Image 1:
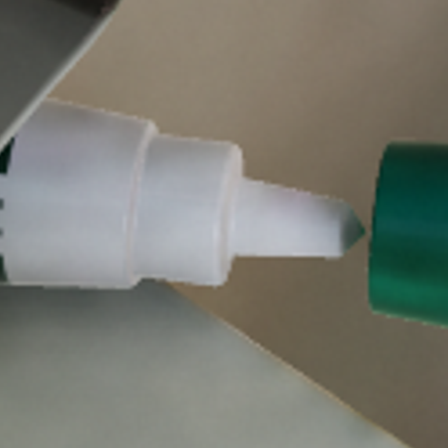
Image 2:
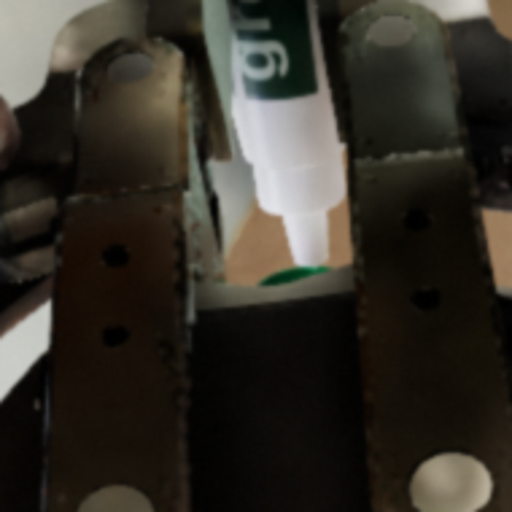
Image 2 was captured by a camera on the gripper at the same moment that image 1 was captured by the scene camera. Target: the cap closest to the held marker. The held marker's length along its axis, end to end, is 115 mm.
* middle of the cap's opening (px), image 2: (302, 286)

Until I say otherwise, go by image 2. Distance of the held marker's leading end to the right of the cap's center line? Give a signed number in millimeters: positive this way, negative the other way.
+1.9
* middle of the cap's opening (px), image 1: (378, 226)
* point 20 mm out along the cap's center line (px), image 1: (153, 202)

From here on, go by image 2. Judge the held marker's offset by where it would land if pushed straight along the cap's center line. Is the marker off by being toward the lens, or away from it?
Away from the lens, 2.4 mm.

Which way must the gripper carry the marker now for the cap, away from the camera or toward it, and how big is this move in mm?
Toward the camera, 2.4 mm.
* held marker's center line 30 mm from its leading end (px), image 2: (287, 85)
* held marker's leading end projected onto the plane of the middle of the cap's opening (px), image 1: (380, 233)
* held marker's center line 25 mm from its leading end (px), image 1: (90, 197)
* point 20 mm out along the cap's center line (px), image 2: (285, 163)
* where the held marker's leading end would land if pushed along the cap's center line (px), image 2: (313, 278)

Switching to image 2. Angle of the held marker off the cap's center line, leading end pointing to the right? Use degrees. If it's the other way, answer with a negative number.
0
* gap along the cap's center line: 1.2 mm
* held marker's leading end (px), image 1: (366, 232)

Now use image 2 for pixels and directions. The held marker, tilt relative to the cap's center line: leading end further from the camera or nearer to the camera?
further

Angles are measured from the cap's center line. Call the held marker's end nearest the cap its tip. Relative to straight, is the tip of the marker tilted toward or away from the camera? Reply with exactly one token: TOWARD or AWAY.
AWAY
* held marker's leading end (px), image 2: (312, 270)

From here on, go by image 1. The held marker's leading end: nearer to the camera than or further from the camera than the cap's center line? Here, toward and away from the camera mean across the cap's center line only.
further

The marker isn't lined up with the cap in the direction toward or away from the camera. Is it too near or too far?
Too far

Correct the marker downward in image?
No

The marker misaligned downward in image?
Yes
